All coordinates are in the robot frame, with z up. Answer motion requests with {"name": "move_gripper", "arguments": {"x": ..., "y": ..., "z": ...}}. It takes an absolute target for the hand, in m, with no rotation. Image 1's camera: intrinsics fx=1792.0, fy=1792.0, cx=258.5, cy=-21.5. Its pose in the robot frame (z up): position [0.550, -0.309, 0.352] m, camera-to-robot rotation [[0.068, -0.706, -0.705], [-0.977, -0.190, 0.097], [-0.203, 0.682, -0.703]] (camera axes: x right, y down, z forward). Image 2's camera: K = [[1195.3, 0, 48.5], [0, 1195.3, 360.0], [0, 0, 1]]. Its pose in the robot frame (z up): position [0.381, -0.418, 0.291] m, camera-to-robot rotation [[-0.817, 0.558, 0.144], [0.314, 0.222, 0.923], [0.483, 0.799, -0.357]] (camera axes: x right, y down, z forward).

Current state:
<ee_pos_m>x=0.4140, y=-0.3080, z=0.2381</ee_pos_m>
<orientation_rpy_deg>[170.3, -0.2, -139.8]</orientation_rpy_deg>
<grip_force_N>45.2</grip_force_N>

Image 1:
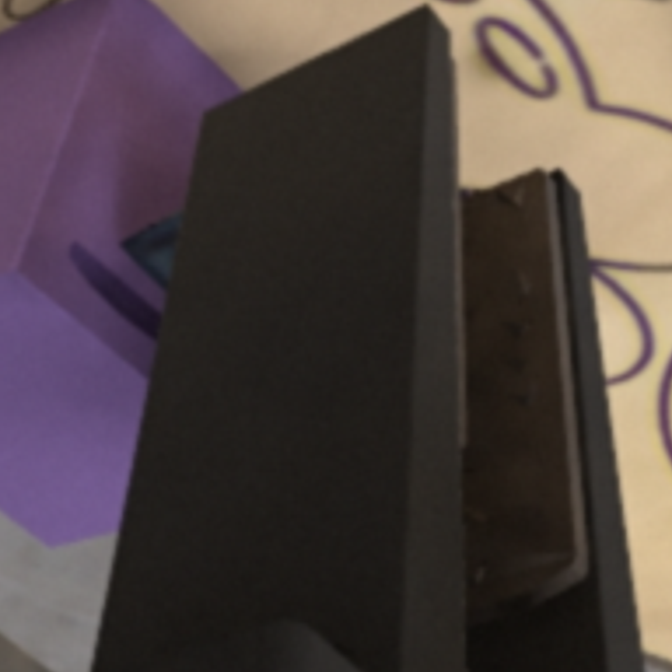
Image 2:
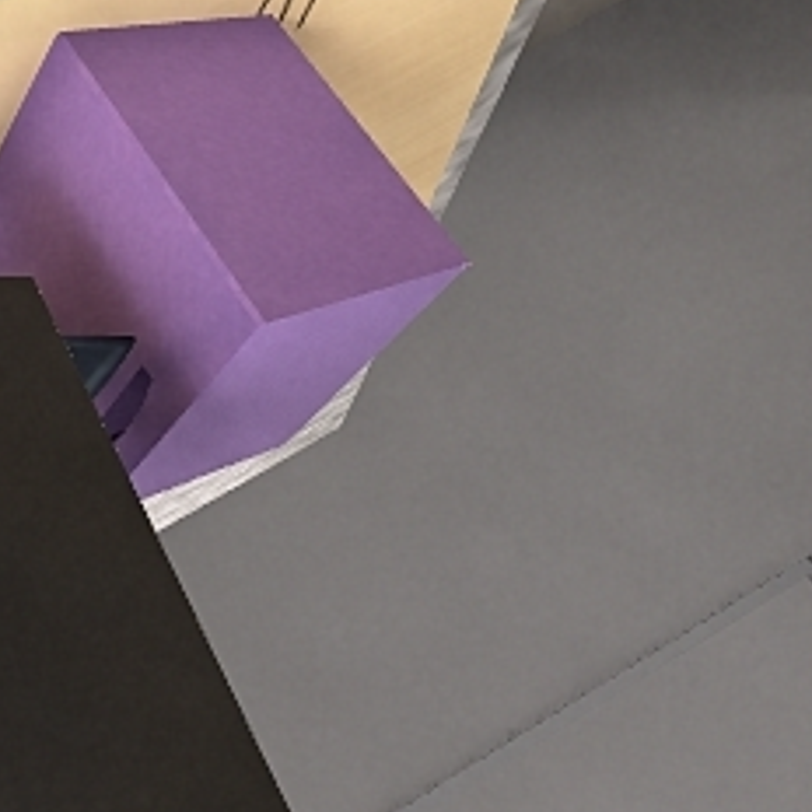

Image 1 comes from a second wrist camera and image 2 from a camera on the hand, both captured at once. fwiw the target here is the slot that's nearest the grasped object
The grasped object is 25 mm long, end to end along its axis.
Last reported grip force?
45.2 N
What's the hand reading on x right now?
0.4140 m
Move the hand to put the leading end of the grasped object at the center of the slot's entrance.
{"name": "move_gripper", "arguments": {"x": 0.4157, "y": -0.3047, "z": 0.2419}}
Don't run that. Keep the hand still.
{"name": "move_gripper", "arguments": {"x": 0.4140, "y": -0.3080, "z": 0.2381}}
